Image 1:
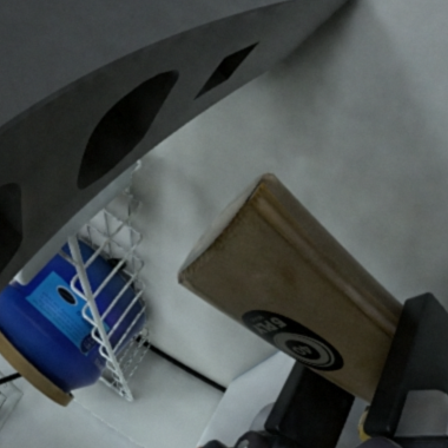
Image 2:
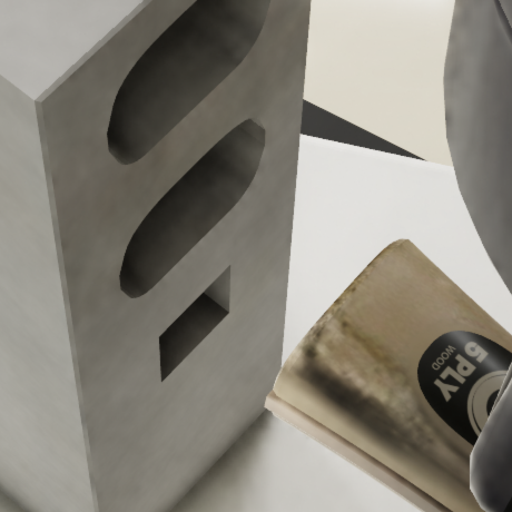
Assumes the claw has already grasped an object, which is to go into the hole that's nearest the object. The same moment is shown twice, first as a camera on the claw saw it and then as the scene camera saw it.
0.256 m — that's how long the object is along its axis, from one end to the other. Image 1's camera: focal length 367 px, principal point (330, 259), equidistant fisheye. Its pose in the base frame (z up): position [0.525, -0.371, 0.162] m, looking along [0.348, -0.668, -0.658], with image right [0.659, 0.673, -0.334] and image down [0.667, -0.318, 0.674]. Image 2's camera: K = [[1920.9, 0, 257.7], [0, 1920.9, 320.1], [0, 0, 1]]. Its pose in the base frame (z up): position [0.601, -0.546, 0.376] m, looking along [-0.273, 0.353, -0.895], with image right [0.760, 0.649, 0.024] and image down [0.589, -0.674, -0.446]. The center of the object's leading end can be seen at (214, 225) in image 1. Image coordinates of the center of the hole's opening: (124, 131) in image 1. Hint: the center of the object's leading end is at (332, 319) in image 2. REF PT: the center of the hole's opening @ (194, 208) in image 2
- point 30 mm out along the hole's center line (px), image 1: (221, 227)
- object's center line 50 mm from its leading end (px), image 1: (365, 347)
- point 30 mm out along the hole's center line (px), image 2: (342, 322)
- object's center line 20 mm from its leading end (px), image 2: (435, 402)
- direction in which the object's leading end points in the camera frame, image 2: [-0.76, -0.62, 0.21]
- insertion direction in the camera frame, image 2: [-0.76, -0.59, 0.27]
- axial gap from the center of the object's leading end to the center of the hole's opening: 29 mm
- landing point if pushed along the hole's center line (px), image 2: (190, 211)
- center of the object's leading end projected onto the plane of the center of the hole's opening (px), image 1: (123, 134)

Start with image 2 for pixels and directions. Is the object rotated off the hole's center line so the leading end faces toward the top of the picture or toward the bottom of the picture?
up

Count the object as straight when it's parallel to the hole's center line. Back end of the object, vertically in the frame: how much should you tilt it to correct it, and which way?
2°, up

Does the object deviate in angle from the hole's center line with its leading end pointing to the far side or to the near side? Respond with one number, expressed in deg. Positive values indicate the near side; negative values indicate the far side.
4

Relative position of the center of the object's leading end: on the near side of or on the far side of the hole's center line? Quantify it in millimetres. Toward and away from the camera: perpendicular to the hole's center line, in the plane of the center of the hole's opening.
0 mm

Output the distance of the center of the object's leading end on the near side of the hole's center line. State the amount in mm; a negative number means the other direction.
0

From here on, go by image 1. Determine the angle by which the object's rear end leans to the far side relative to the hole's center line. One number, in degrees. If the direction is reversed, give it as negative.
2

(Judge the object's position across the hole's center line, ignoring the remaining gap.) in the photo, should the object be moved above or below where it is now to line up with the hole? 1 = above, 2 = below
1
